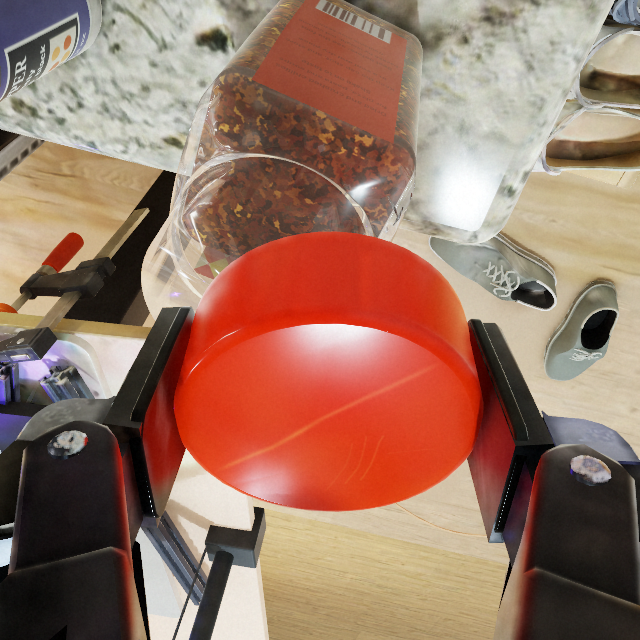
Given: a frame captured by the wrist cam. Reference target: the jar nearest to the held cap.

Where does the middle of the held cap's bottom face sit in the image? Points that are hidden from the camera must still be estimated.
(329, 347)

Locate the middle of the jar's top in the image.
(250, 306)

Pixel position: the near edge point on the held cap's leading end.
(368, 234)

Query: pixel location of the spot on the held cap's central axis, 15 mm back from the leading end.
(329, 402)

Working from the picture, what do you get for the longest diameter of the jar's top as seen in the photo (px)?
226

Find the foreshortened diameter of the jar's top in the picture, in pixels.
165

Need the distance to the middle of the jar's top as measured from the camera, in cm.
13.0 cm

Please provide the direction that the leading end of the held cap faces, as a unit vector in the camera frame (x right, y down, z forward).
[0.02, -0.66, 0.76]

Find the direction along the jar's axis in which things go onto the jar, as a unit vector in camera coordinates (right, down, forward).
[0.14, -0.66, 0.74]

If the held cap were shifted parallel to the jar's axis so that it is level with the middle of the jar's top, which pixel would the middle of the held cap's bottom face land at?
(336, 312)

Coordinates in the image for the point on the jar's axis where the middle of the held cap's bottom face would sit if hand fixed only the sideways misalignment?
(237, 340)

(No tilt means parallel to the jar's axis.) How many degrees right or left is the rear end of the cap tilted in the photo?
7° right.

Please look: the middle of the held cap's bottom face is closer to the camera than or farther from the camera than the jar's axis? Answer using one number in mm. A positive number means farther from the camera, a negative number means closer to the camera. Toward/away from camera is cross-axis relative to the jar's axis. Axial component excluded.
-5

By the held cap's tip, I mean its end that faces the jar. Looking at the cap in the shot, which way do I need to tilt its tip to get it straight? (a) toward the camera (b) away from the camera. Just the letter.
a

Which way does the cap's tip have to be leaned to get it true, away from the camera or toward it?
Toward
